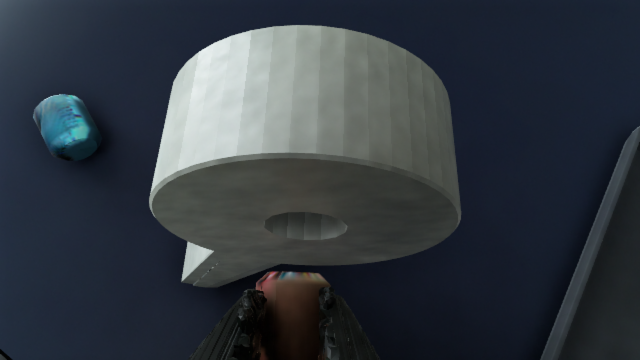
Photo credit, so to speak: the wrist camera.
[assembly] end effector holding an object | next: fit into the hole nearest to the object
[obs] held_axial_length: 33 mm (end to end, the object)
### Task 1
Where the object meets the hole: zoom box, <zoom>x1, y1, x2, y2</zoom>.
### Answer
<zoom>180, 130, 410, 360</zoom>
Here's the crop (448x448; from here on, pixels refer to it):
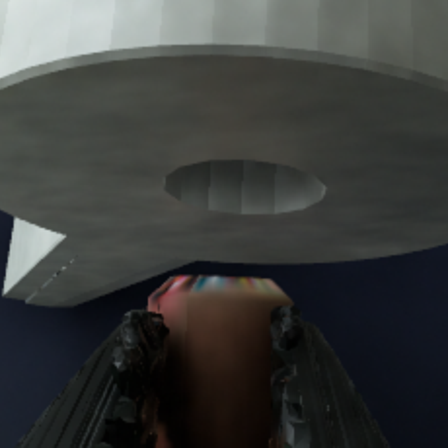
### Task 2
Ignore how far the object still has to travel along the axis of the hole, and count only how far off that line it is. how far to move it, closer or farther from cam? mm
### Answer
closer, 9.0 mm
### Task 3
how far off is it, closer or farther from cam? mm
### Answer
farther, 9.0 mm
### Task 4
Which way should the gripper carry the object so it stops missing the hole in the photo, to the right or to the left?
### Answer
It should carry it to the right.
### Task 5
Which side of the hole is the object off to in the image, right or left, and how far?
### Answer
Left, 1.9 mm
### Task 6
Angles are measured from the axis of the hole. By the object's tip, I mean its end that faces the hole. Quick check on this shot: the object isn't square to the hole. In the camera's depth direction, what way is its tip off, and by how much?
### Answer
Toward the camera, 10.8°
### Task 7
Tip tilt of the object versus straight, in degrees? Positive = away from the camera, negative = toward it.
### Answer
-10.8°
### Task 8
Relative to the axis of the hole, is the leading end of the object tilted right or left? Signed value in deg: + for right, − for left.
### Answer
-0.8
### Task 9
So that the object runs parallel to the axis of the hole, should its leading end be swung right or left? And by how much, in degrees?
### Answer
Right, 0.8°
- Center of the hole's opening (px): [244, 189]
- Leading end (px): [222, 278]
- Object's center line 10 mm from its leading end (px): [218, 371]
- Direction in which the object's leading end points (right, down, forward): [0.03, -0.97, 0.25]
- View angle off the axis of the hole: 70.7°
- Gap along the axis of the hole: 7.5 mm
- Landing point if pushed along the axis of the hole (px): [225, 214]
